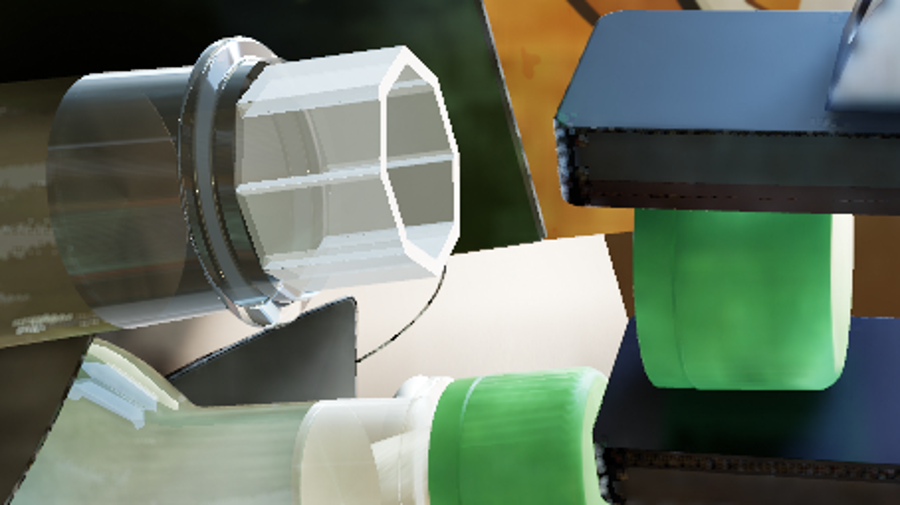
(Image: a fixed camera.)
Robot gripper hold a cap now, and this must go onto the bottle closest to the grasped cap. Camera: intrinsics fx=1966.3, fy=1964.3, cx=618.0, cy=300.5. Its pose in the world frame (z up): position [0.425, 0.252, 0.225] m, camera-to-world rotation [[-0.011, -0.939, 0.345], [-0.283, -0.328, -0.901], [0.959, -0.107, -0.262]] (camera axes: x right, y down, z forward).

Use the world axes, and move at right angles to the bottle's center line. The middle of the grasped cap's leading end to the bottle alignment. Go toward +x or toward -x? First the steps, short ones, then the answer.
Move toward the bottom of the picture ≈ -10.5 mm, along [-0.91, -0.41, 0.00]
Move further from the camera ≈ -12.0 mm, along [0.41, -0.91, 0.00]
x: -10.5 × -0.91 + -12.0 × 0.41 = 4.6 mm
Answer: +x
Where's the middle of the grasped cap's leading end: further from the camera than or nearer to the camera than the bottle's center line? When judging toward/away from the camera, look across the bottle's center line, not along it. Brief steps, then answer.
Leading end at [658, 248], bottle at [422, 161]
Gap along the axis ≈ 17.5 mm
Pushed straight on, it lands at [480, 269]
Its miss has a component of 44.1 px further from the camera
Scale that way ≈ 3.67 px/mm
Offset = 44.1 / 3.67 = 12.0 mm
Answer: Further
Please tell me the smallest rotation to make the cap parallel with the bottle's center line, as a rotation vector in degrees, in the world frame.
[-6, 6, 0]
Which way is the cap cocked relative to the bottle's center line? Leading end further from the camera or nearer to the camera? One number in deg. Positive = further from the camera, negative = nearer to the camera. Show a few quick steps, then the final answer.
Leading end at [658, 248]
10 mm back along its center line: [766, 249]
If it were straight, that would be at [764, 235]
The difference has a component of 1.1 px further from the camera
At about 2.07 px/mm, that's 1.1 / 2.07 = 0.5 mm
Its tail end leans asin(0.5 / 10) = 3° that way, so its leading end points nearer to the camera
Answer: -3
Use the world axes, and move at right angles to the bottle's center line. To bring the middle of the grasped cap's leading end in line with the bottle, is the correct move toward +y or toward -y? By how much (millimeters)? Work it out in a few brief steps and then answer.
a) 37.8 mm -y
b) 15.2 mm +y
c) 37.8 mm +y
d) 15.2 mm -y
Move toward the bottom of the picture ≈ -10.5 mm, along [-0.91, -0.41, 0.00]
Move further from the camera ≈ -12.0 mm, along [0.41, -0.91, 0.00]
y: -10.5 × -0.41 + -12.0 × -0.91 = 15.2 mm
Answer: b
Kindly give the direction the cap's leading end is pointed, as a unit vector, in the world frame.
[0.10, 0.10, -0.99]
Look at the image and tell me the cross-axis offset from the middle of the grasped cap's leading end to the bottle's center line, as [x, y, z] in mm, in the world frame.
[4.7, 15.2, 0.0]
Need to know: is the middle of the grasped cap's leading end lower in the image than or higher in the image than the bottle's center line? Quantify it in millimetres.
10.5 mm lower
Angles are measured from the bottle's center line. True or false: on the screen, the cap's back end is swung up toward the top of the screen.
False
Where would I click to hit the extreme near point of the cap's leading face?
[632, 257]
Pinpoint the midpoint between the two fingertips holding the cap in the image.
[598, 261]
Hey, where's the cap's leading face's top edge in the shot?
[659, 109]
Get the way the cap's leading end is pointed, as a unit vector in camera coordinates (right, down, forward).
[-0.98, -0.02, 0.20]
